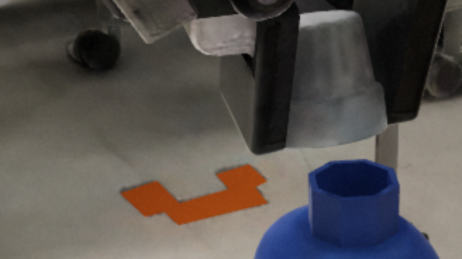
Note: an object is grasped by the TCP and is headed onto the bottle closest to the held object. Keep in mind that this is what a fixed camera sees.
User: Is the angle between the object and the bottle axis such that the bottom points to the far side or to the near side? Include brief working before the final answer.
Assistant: If it were straight, the object would be seen about 65° from end-on
It's seen about 78° from end-on
Its upper end leans 78 - 65 = 13° to the far side, so its bottom points to the near side
So: Near side
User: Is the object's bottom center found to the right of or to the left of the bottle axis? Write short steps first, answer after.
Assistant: Bottom at (326, 134), bottle at (353, 179)
Gap along the axis ≈ 13.9 mm
Pushed straight on, it lands at (326, 195)
Its miss has a component of 27.2 px left
Scale that way ≈ 4.85 px/mm
Offset = 27.2 / 4.85 = 5.6 mm
So: Left
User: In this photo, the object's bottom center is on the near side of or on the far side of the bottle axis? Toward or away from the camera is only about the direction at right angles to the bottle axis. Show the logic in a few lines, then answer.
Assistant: Bottom at (326, 134), bottle at (353, 179)
Gap along the axis ≈ 13.9 mm
Pushed straight on, it lands at (326, 195)
Its miss has a component of 16.9 px to the near side
Scale that way ≈ 2.23 px/mm
Offset = 16.9 / 2.23 = 7.6 mm
So: Near side
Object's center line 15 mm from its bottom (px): (316, 60)
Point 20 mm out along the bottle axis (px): (354, 91)
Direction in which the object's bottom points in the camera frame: [0.14, 0.96, 0.23]
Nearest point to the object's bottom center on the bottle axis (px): (354, 118)
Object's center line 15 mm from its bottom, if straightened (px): (326, 64)
